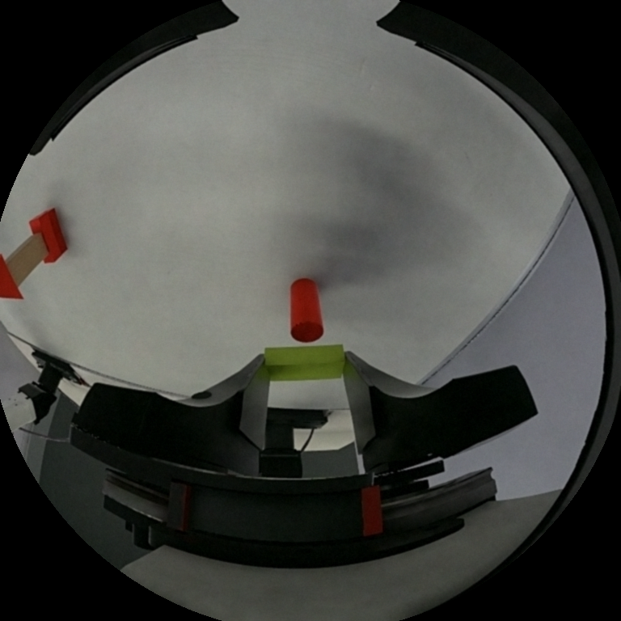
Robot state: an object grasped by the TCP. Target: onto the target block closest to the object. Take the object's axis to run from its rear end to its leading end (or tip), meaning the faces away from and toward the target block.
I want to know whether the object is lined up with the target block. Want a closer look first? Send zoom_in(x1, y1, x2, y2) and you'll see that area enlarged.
zoom_in(220, 260, 360, 400)
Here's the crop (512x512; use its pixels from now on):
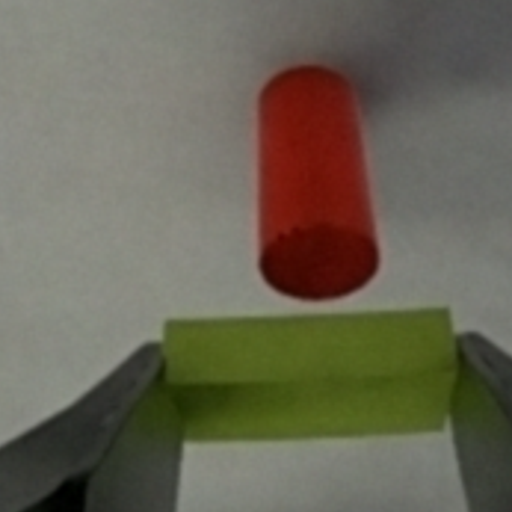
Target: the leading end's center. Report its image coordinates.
(309, 349)
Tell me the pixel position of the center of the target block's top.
(319, 265)
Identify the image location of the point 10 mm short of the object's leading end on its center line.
(311, 397)
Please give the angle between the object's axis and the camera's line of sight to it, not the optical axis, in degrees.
61
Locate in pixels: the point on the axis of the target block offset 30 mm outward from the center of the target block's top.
(330, 396)
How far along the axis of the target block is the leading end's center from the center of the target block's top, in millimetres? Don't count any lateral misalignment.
18.5 mm
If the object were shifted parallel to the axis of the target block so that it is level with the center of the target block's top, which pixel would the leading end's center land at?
(304, 272)
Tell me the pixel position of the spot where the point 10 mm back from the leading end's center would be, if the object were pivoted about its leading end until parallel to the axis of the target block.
(312, 395)
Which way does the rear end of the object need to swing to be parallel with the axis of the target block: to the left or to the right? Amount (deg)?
1 degree right
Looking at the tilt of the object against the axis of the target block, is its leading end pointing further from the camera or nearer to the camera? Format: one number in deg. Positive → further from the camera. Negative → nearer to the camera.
-4
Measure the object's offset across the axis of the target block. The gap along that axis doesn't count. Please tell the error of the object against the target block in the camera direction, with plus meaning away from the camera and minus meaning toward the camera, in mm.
+1.8 mm
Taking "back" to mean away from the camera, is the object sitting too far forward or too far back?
too far back
